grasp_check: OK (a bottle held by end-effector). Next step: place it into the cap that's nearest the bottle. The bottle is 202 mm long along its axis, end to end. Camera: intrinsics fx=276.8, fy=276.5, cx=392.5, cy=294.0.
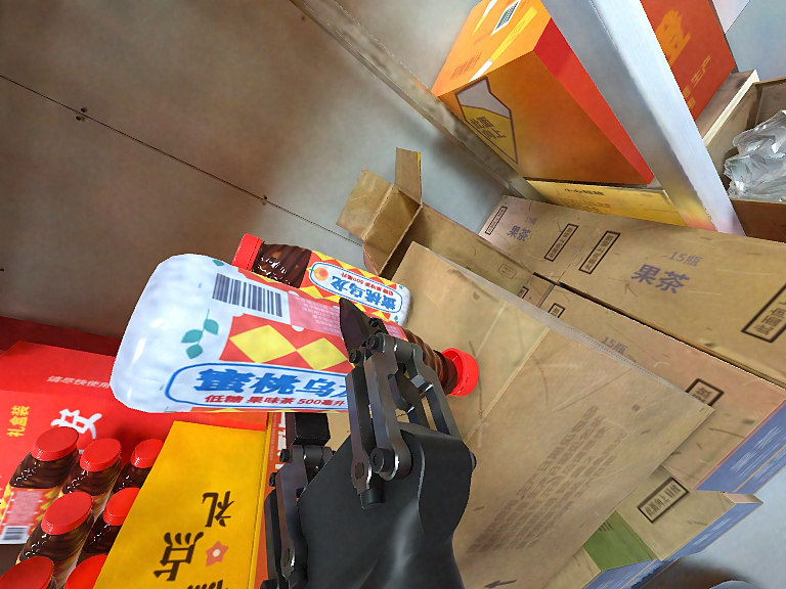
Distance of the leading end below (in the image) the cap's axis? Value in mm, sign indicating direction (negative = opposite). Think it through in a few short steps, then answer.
Leading end at (441, 375), cap at (448, 370)
Gap along the axis ≈ 5.4 mm
Pushed straight in, it lands at (445, 376)
Its miss has a component of 6.9 px toward the bottom of the picture
Scale that way ≈ 1.18 px/mm
Offset = 6.9 / 1.18 = 5.8 mm
=> 5.8
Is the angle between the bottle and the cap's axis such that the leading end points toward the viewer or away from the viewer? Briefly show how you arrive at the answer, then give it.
If it were straight, the bottle would be seen about 49° from end-on
It's seen about 39° from end-on
Its back end leans 49 - 39 = 10° toward the viewer, so its leading end points away from the viewer
=> away
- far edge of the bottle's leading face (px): (426, 371)
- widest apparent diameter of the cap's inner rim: 41 px
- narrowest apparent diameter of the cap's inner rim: 27 px
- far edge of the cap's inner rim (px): (435, 367)
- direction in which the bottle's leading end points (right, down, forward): [0.74, 0.29, 0.60]
